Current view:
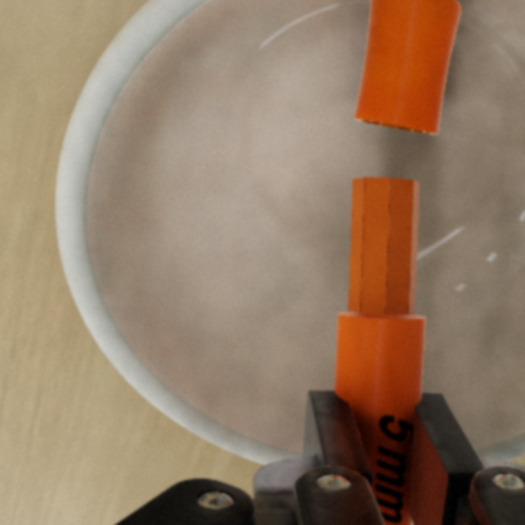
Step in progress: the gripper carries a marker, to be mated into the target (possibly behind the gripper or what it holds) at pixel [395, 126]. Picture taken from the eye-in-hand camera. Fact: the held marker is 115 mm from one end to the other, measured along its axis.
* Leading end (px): x=386, y=180
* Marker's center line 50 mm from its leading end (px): x=375, y=427
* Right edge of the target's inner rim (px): x=431, y=133
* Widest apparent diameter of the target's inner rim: 72 px
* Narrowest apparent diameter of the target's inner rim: 3 px
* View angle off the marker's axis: 85 degrees
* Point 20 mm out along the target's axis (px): x=378, y=221
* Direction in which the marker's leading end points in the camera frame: [0.03, -0.99, -0.14]
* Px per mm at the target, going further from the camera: 0.2
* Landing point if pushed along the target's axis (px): x=395, y=125
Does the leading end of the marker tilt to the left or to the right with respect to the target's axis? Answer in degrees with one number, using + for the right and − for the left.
-9
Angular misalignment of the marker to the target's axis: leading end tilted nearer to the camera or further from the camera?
Further
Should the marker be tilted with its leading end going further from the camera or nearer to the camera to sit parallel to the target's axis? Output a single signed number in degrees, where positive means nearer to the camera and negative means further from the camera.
7
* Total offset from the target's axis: 5.2 mm
